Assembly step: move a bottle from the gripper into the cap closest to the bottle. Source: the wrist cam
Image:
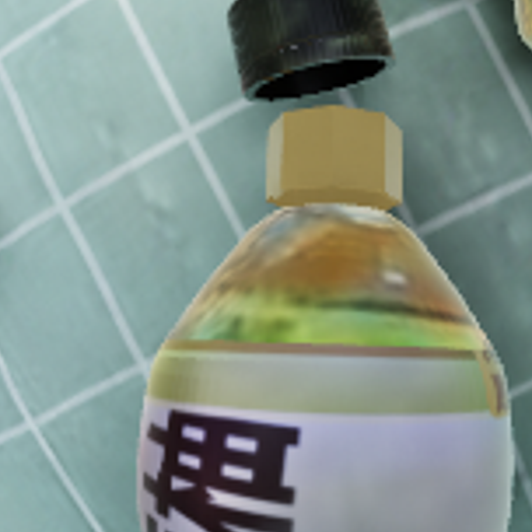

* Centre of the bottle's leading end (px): (335, 129)
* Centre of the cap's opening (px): (320, 80)
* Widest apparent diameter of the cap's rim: 136 px
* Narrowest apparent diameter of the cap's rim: 28 px
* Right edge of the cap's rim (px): (386, 65)
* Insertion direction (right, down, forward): [-0.23, -0.96, -0.16]
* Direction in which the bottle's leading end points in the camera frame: [0.03, -1.00, 0.03]
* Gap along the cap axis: 10.7 mm
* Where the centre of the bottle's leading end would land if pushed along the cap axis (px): (322, 76)

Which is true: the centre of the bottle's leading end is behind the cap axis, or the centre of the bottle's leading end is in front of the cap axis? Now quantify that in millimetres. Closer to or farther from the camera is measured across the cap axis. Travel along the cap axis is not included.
Hard to tell from this view: somewhere between 14.0 mm in front and 0.0 mm. I'd look again from closer, or from another side.

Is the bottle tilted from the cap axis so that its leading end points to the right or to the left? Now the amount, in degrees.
13.6° right

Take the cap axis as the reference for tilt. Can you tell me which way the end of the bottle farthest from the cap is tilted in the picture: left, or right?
Left

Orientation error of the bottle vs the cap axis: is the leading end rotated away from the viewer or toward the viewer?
Away
